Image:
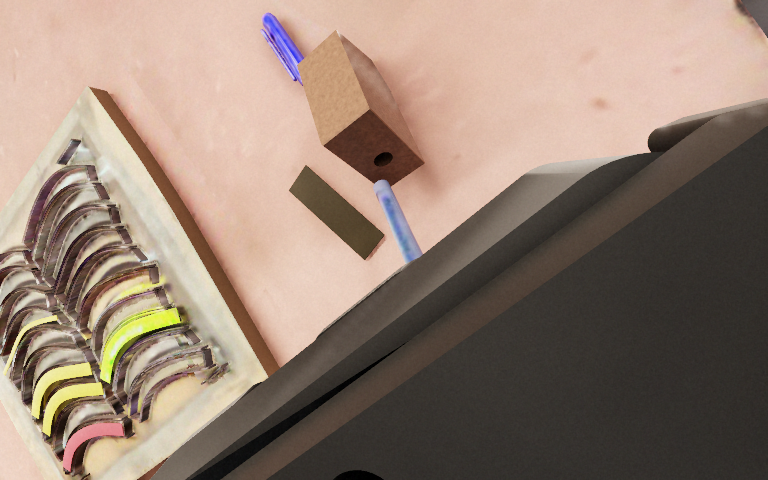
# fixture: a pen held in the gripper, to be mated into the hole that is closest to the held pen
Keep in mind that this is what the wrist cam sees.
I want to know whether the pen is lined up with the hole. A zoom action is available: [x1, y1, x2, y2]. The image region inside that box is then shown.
[310, 110, 450, 250]
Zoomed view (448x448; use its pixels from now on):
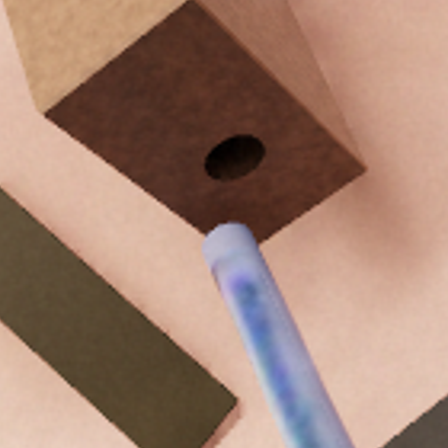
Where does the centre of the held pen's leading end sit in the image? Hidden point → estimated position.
(227, 245)
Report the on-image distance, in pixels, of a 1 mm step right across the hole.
7.5
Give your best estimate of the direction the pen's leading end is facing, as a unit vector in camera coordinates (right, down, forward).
[-0.29, -0.69, 0.66]
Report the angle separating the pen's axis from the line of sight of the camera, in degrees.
41°
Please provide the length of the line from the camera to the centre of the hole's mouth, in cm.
17.8 cm
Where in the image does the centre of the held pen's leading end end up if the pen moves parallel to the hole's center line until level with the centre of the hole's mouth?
(216, 216)
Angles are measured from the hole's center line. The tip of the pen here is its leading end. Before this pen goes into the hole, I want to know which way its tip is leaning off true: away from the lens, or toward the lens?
Away from the lens
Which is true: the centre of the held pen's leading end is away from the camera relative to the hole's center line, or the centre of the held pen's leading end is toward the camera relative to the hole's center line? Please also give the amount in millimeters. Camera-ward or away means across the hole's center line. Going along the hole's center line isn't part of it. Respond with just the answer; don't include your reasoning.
Away, 9.9 mm
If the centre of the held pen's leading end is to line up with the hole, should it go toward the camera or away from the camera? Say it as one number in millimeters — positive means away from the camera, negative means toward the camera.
-9.9
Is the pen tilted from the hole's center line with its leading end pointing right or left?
Left
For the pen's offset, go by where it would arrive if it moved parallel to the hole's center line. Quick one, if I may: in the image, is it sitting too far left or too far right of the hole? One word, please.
left
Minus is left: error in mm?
-5.3 mm
